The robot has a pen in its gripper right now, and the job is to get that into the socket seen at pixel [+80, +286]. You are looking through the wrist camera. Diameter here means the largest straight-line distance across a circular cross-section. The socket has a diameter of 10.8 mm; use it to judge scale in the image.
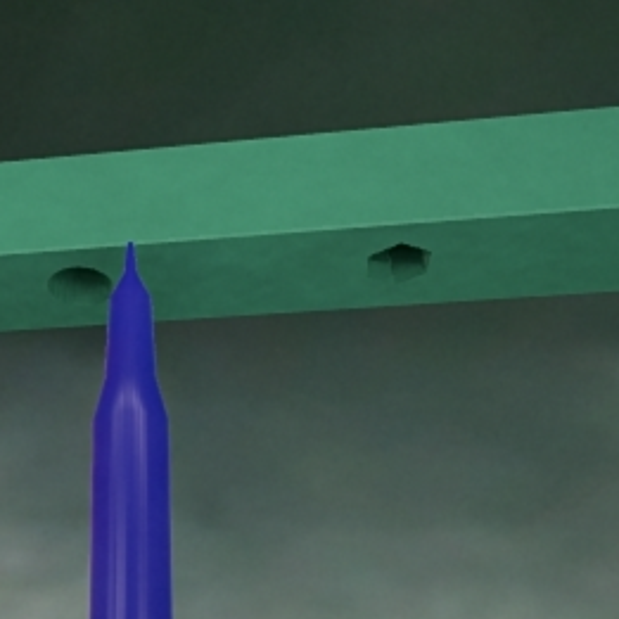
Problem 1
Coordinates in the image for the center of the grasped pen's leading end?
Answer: (130, 242)

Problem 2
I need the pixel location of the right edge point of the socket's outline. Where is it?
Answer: (113, 288)

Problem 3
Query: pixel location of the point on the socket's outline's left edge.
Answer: (47, 285)

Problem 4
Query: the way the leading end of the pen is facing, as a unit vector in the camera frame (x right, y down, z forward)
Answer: [0.00, -0.92, 0.39]

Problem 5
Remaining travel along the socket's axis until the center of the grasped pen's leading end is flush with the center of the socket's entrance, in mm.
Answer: 4 mm

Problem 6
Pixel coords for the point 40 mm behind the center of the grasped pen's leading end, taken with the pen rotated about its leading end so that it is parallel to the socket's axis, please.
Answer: (123, 500)

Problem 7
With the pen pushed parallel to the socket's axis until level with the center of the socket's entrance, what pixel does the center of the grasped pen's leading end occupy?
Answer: (131, 224)

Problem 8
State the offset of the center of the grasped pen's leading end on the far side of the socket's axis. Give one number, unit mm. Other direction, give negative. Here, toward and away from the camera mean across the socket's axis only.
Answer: -16

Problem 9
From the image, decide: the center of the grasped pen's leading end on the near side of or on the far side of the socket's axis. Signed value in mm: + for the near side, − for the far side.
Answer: +16

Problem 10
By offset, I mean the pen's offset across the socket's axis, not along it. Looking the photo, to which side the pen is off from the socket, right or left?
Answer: Right

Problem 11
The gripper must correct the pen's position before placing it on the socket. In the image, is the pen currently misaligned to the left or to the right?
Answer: To the right

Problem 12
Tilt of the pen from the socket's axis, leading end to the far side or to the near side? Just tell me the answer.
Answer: Near side

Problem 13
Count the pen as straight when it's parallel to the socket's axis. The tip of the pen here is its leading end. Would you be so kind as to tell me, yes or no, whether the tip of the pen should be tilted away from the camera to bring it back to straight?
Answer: Yes

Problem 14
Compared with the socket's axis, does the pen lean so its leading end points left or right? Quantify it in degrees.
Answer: Left, 2 degrees

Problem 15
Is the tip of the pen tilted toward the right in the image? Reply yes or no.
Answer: no
